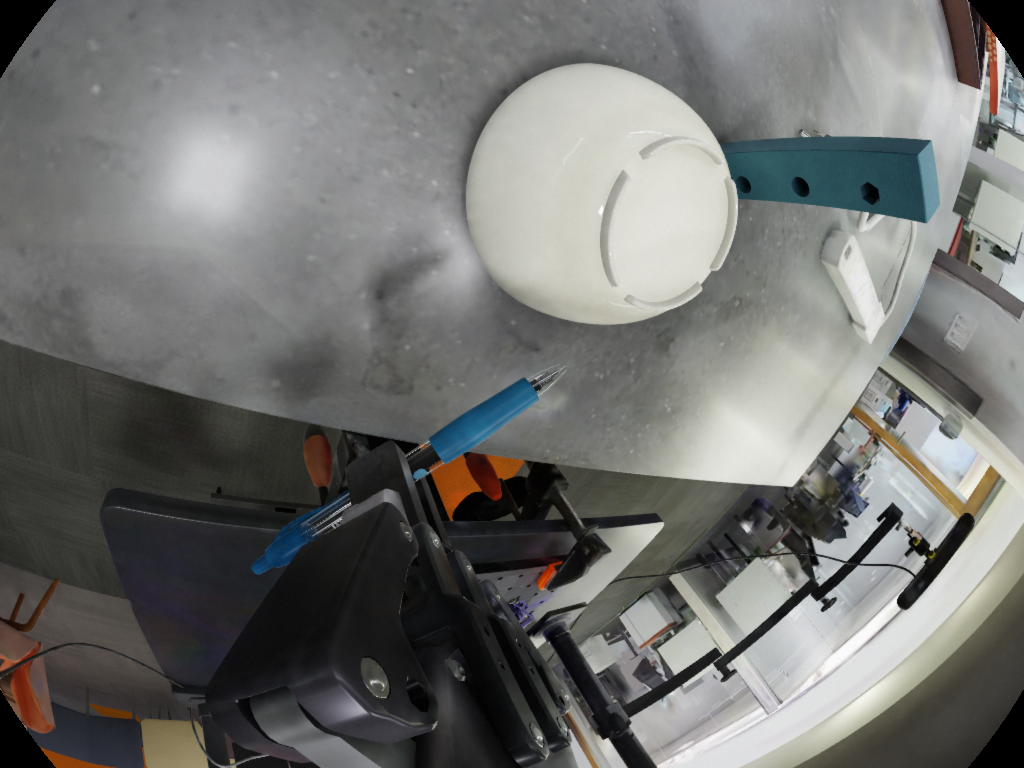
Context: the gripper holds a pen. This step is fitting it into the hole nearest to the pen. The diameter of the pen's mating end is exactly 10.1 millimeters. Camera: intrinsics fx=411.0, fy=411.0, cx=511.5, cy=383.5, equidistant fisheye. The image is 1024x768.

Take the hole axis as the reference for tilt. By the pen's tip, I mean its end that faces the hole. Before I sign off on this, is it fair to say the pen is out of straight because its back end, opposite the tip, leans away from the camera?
No

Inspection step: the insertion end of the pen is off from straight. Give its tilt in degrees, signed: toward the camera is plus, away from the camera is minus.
-8°

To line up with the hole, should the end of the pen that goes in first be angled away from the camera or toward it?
toward

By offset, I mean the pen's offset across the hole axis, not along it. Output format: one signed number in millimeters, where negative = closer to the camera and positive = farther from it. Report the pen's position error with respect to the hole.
4.0

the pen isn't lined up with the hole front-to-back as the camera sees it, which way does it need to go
forward, toward the camera

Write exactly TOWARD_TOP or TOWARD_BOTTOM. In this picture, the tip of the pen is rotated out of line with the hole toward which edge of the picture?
TOWARD_BOTTOM

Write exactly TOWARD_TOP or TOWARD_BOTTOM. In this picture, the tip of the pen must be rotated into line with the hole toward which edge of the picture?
TOWARD_TOP

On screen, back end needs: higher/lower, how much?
Lower, 2°

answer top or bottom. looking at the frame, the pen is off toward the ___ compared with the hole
bottom
